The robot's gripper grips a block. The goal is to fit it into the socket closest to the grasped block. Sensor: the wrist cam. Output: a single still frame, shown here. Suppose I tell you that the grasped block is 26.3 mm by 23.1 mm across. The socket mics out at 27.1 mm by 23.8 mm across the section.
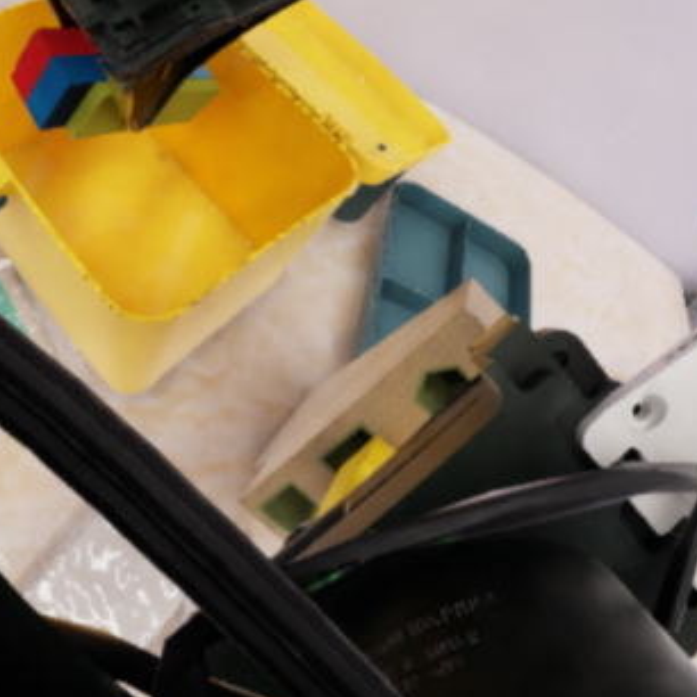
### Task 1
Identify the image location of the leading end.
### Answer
(377, 468)
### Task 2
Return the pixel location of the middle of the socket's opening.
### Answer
(361, 462)
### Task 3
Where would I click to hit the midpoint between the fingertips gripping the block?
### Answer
(346, 542)
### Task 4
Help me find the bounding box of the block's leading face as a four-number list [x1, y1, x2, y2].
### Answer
[339, 433, 418, 500]
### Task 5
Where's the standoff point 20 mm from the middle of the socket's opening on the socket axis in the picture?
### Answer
(347, 490)
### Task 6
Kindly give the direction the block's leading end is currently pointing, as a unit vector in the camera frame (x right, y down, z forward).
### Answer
[0.25, -0.40, 0.88]
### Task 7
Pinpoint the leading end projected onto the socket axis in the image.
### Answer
(360, 462)
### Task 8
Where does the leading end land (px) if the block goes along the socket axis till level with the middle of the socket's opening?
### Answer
(378, 467)
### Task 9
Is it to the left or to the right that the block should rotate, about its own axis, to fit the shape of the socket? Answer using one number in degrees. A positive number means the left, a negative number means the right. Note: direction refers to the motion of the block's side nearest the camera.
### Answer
-3
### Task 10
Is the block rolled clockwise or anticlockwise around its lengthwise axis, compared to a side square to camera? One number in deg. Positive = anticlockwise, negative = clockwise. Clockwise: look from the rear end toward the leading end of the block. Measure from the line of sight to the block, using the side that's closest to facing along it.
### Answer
-23
